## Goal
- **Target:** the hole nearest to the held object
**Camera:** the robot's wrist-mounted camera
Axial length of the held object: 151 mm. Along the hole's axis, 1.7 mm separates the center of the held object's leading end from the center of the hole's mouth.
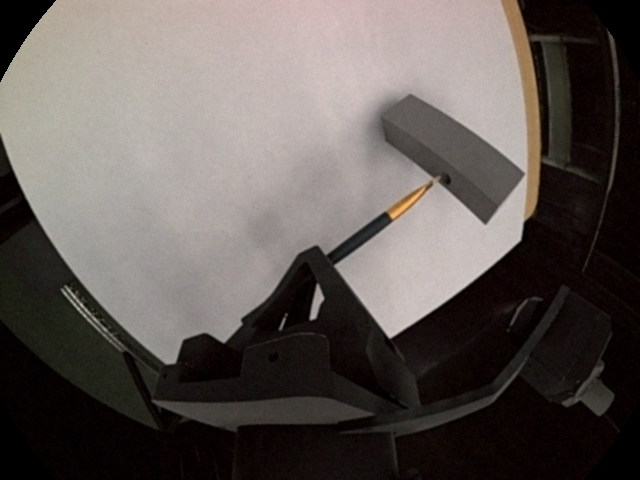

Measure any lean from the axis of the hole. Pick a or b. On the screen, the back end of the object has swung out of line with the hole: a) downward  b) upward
b
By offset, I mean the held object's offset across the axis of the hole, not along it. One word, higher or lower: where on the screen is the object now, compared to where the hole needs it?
higher
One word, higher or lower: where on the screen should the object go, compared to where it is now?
lower
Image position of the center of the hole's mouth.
(445, 178)
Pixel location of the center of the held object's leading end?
(440, 176)
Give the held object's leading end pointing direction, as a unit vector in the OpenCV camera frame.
[0.80, -0.59, -0.06]
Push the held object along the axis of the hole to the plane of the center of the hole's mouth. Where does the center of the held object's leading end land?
(442, 174)
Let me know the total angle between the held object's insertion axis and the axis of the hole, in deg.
4
